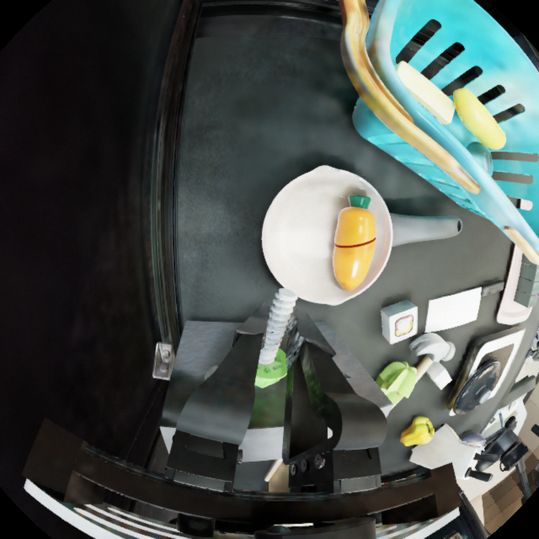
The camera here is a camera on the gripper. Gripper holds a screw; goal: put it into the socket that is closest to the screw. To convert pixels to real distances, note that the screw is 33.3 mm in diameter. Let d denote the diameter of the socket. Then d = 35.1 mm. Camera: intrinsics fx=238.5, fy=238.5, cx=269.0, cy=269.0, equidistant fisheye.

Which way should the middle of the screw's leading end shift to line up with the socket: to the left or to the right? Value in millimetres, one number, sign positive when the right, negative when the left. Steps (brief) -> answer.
Leading end at (259, 372), socket at (230, 378)
Gap along the axis ≈ 11.3 mm
Pushed straight in, it lands at (258, 385)
Its miss has a component of 27.8 px to the right
Scale that way ≈ 1.5 px/mm
Offset = 27.8 / 1.5 = 18.5 mm
=> -18.5

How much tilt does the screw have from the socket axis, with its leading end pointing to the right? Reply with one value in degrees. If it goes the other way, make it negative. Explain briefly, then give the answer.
Leading end at (259, 372)
50 mm back along its center line: (282, 308)
If it were straight, that would be at (266, 301)
The difference has a component of 14.8 px to the right
At about 1.86 px/mm, that's 14.8 / 1.86 = 8.0 mm
Its back end leans asin(8.0 / 50) = 9° that way, so its leading end points to the left
=> -9

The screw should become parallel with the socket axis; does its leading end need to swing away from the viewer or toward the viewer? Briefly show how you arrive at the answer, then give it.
Leading end at (259, 372)
50 mm back along its center line: (282, 308)
If it were straight, that would be at (266, 301)
The difference has a component of 4.5 px toward the viewer
At about 0.75 px/mm, that's 4.5 / 0.75 = 6.0 mm
Its back end leans asin(6.0 / 50) = 7° that way, so its leading end points away from the viewer
=> toward

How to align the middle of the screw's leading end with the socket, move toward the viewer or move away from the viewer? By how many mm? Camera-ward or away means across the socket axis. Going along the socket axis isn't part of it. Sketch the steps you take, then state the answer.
Leading end at (259, 372), socket at (230, 378)
Gap along the axis ≈ 11.3 mm
Pushed straight in, it lands at (258, 385)
Its miss has a component of 4.6 px toward the viewer
Scale that way ≈ 0.97 px/mm
Offset = 4.6 / 0.97 = 4.7 mm
=> 4.7 mm away

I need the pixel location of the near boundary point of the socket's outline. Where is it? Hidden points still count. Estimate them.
(228, 396)

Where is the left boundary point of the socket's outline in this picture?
(205, 375)

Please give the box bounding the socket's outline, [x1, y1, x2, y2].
[204, 363, 256, 396]

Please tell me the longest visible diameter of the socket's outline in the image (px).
52

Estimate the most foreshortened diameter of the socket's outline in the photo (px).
33

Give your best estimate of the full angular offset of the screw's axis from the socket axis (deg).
11
